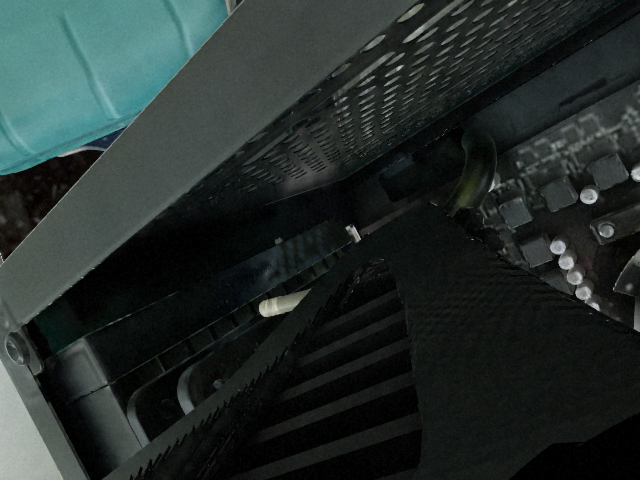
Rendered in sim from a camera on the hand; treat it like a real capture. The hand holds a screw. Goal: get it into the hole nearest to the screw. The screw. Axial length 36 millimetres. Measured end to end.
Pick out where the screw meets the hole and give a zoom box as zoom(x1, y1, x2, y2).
zoom(120, 180, 350, 410)
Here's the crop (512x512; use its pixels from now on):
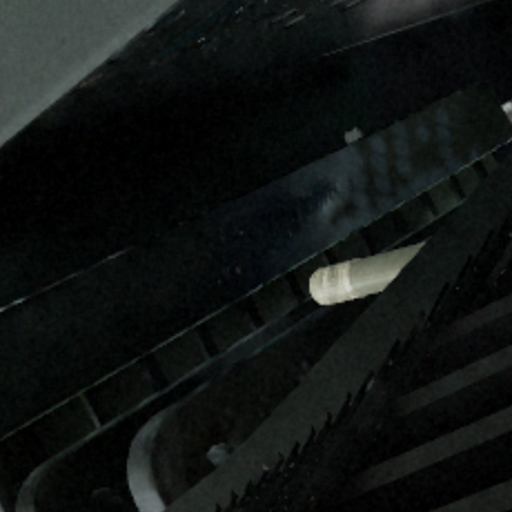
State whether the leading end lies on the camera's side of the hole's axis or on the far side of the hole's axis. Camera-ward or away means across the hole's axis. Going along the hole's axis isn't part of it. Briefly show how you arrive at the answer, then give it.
Leading end at (322, 286), hole at (223, 467)
Gap along the axis ≈ 11.1 mm
Pushed straight in, it lands at (250, 322)
Its miss has a component of 78.2 px away from the camera
Scale that way ≈ 8.37 px/mm
Offset = 78.2 / 8.37 = 9.3 mm
Final answer: far side
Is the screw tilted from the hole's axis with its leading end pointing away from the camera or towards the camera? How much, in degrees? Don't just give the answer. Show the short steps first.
Leading end at (322, 286)
10 mm back along its center line: (383, 272)
If it were straight, that would be at (395, 251)
The difference has a component of 16.1 px towards the camera
At about 7.57 px/mm, that's 16.1 / 7.57 = 2.1 mm
Its rear end leans asin(2.1 / 10) = 12° that way, so its leading end points away from the camera
Final answer: away, 12 deg
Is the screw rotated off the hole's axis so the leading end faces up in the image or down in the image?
up
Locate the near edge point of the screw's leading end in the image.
(307, 292)
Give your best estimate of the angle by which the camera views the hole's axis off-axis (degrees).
37 deg
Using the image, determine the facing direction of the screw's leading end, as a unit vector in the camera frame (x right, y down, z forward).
[-0.61, 0.23, 0.75]
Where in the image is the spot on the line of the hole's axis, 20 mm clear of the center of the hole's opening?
(370, 413)
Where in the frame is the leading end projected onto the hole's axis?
(300, 438)
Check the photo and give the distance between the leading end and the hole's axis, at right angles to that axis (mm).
14.9 mm
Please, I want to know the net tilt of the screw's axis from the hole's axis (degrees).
15 deg
